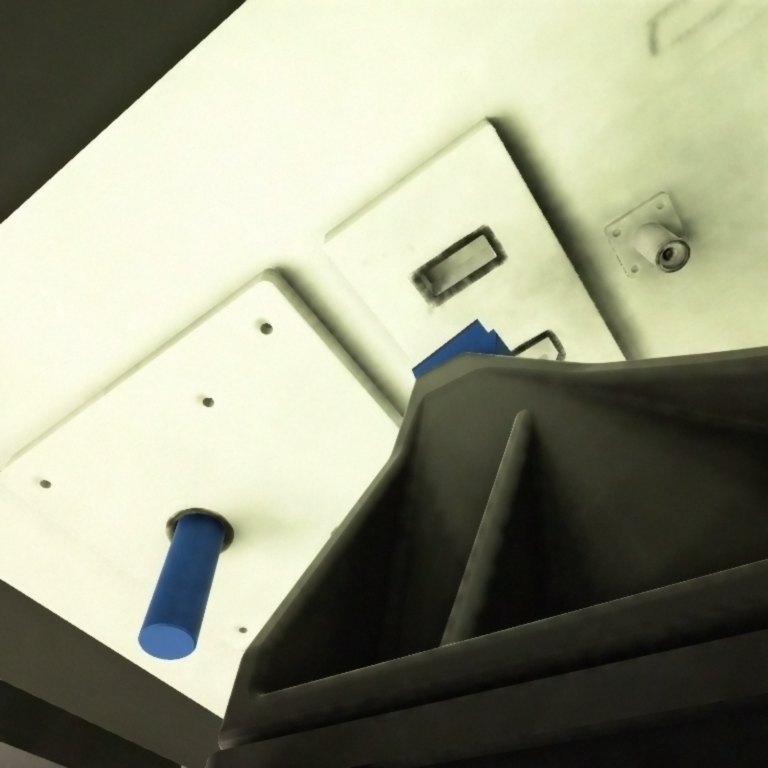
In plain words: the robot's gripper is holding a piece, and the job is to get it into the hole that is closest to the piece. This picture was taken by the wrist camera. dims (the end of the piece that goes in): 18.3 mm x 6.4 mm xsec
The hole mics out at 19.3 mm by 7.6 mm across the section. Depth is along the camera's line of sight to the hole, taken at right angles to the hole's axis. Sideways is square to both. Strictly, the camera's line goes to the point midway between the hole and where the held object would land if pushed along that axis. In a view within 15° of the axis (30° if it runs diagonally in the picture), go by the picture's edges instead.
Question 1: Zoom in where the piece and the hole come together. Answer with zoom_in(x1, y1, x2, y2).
zoom_in(310, 160, 590, 440)
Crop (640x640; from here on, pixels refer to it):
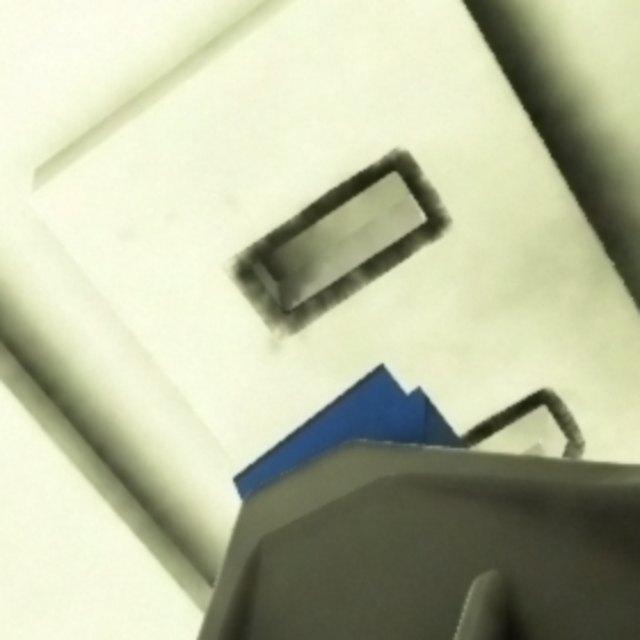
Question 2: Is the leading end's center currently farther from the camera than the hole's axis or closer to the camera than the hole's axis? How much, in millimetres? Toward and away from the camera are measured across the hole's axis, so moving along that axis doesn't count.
6.8 mm farther
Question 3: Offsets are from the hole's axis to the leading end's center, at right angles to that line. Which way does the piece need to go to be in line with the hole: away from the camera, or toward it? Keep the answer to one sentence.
It needs to go toward the camera.
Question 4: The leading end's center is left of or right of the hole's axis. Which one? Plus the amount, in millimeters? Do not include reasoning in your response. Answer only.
8.0 mm left
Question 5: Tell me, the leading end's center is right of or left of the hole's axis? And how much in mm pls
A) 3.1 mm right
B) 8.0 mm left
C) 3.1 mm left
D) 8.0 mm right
B
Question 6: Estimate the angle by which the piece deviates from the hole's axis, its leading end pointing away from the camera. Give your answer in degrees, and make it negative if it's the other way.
2
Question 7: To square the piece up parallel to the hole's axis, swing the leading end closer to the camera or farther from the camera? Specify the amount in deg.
2 deg closer
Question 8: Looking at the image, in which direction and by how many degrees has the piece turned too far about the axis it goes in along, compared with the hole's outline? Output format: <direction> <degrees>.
counterclockwise 3
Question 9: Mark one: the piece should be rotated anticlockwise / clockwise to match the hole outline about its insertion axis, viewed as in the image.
clockwise
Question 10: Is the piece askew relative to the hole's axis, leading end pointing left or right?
Left
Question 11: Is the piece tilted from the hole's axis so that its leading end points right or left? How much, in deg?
7 deg left
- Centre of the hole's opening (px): (339,244)
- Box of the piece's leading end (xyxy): [231, 362, 418, 521]
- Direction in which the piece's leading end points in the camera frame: [-0.14, -0.46, 0.88]
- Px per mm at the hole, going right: 9.0
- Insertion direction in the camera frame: [-0.04, -0.52, 0.85]
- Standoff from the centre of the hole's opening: 29.7 mm
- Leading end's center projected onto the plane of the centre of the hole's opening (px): (290,320)
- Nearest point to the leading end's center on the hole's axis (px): (384,357)
